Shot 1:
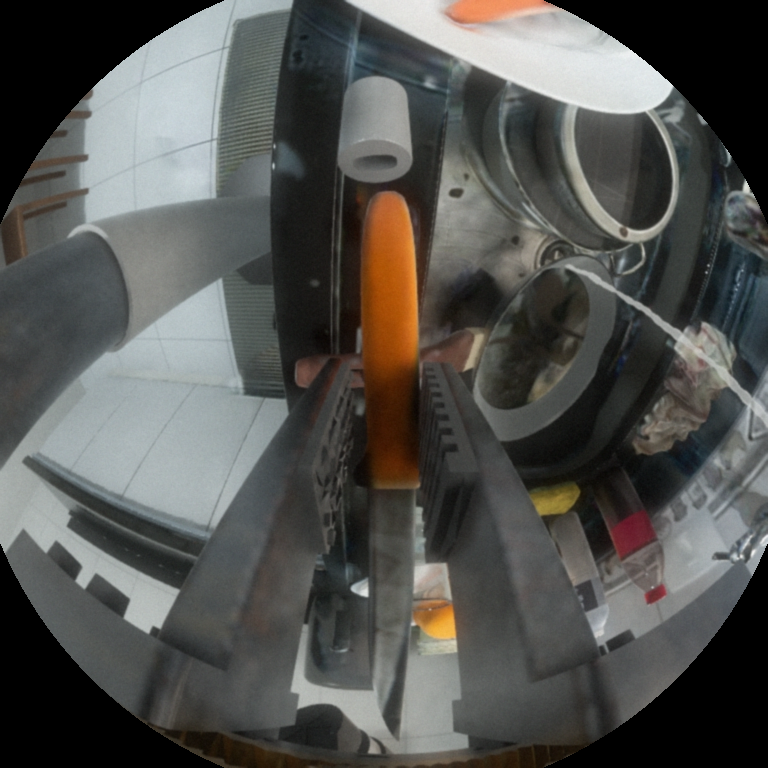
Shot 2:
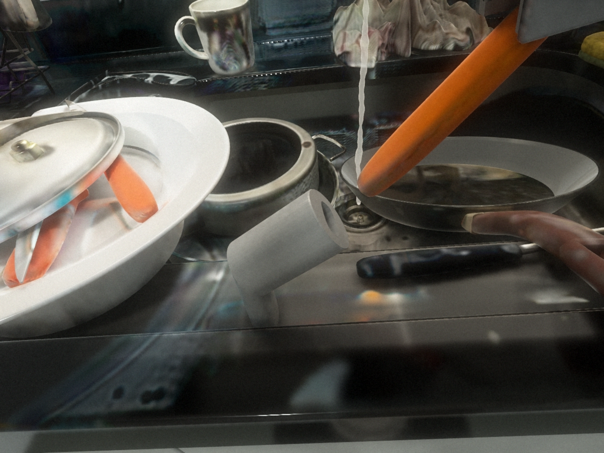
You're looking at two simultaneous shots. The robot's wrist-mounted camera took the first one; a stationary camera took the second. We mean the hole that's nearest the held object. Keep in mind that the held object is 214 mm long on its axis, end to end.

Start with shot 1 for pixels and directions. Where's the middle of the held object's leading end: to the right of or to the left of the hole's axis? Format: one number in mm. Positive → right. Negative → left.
4.7
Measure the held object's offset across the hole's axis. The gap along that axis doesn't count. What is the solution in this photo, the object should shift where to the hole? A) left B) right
A
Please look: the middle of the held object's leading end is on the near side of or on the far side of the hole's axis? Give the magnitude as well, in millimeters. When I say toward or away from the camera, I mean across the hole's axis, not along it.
Far side, 0.2 mm
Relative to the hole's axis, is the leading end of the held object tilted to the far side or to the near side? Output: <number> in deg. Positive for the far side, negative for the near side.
16
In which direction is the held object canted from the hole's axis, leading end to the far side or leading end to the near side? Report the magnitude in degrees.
Far side, 16°
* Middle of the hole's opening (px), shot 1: (375, 162)
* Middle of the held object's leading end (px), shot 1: (387, 196)
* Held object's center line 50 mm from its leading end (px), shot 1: (390, 308)
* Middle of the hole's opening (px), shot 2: (329, 218)
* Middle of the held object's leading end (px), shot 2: (362, 190)
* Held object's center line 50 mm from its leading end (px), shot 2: (461, 91)
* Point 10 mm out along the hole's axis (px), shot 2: (349, 206)
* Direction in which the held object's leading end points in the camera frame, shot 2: [-0.59, 0.62, 0.51]
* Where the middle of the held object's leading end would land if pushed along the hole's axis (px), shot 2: (328, 211)
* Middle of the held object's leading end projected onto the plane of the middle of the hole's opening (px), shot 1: (386, 163)
